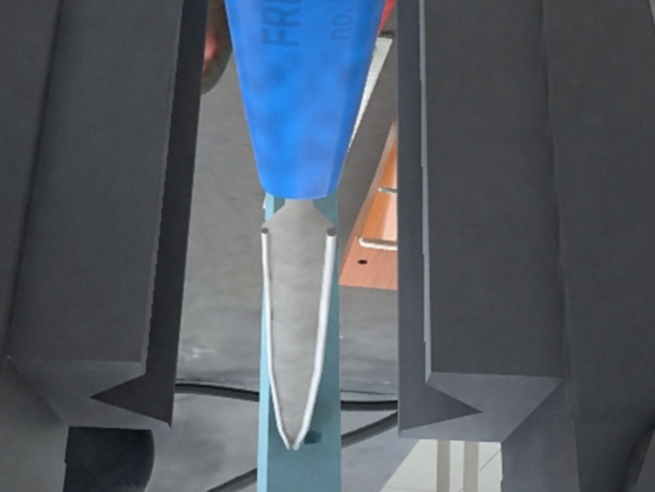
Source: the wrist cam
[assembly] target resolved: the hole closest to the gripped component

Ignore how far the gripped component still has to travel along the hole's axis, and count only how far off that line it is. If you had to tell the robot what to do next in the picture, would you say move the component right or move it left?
I'd say move it right.

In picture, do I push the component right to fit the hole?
Yes

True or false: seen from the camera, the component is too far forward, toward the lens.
True

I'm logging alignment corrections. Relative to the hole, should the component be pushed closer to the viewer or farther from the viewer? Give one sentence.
It should be pushed farther from the viewer.

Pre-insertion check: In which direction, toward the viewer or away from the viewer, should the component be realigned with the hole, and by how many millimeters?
Away from the viewer, 2.9 mm

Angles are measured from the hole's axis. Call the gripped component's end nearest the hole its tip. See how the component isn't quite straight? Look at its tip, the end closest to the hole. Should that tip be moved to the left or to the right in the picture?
Left

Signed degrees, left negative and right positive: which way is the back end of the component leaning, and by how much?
-5°
